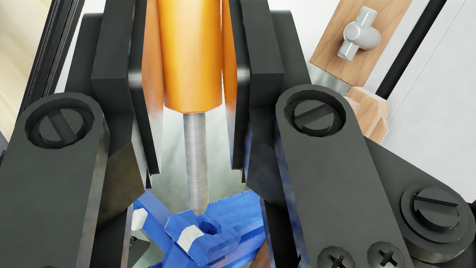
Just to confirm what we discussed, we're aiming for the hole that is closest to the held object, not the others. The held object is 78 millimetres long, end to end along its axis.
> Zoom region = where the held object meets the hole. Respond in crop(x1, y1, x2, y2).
crop(130, 88, 310, 268)
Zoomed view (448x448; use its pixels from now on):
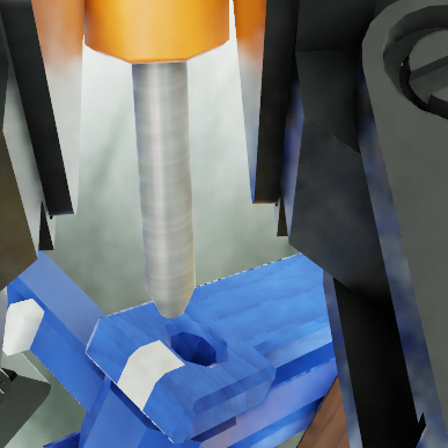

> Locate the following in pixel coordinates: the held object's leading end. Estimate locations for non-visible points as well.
[172, 312]

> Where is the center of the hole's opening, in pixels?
[196, 343]

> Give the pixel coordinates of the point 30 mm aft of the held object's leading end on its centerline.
[160, 86]

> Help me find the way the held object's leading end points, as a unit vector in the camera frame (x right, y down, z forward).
[0.00, 0.91, 0.42]

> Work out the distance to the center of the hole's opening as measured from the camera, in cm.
13.6 cm

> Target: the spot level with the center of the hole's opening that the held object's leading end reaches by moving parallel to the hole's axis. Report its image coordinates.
[147, 363]

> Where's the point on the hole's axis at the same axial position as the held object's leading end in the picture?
[220, 294]

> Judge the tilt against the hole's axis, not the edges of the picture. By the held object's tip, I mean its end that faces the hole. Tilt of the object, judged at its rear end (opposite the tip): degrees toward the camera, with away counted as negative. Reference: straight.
7°

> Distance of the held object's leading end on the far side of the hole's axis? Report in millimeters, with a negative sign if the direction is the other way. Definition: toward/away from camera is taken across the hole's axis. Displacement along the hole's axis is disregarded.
-8.7

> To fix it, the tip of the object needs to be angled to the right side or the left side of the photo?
It needs to be angled to the left side.

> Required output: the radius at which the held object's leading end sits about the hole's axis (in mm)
9.8 mm
